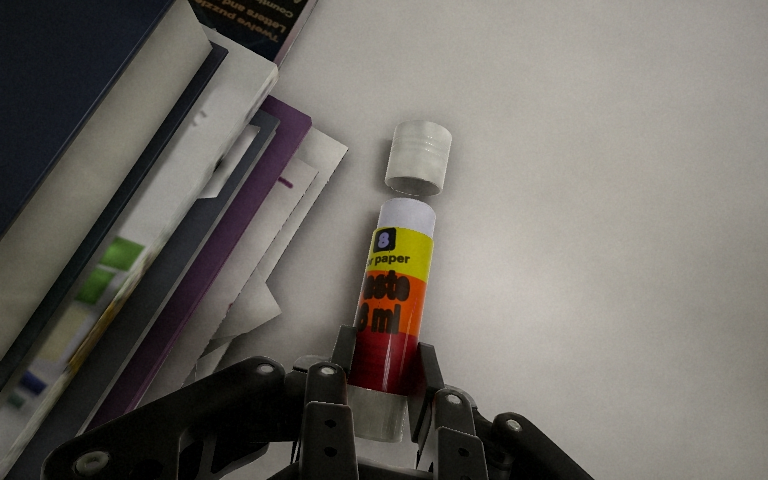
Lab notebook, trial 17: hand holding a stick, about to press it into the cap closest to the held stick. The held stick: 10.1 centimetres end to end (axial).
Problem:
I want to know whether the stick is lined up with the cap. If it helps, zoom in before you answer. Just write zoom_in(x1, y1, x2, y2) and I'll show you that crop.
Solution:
zoom_in(200, 120, 560, 480)
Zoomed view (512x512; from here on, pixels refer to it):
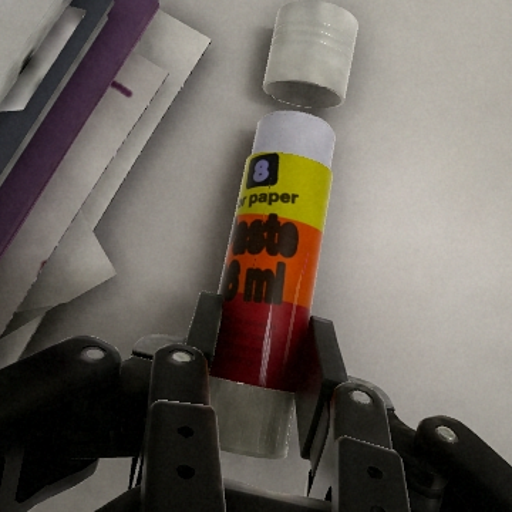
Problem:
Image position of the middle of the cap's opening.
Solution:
(303, 95)
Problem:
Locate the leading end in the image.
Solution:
(297, 125)
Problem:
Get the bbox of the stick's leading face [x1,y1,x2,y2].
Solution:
[262, 109, 333, 140]
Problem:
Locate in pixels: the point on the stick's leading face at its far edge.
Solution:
(295, 138)
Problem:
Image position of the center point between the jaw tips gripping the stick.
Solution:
(258, 333)
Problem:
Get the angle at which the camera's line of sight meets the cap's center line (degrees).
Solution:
72°
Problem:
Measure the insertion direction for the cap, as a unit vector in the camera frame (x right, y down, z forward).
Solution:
[0.19, -0.97, 0.17]
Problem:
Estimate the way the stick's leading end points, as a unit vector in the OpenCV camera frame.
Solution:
[0.19, -0.93, 0.31]
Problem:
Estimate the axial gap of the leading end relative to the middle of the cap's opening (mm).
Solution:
11.8 mm
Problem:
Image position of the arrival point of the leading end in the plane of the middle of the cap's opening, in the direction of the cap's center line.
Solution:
(303, 93)
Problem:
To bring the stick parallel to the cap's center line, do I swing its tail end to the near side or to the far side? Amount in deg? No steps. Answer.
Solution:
far side, 9°
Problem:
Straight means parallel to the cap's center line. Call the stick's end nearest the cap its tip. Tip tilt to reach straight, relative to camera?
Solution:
9° toward the camera.
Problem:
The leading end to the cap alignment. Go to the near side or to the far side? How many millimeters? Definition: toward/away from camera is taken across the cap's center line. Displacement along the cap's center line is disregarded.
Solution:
far side, 2.4 mm
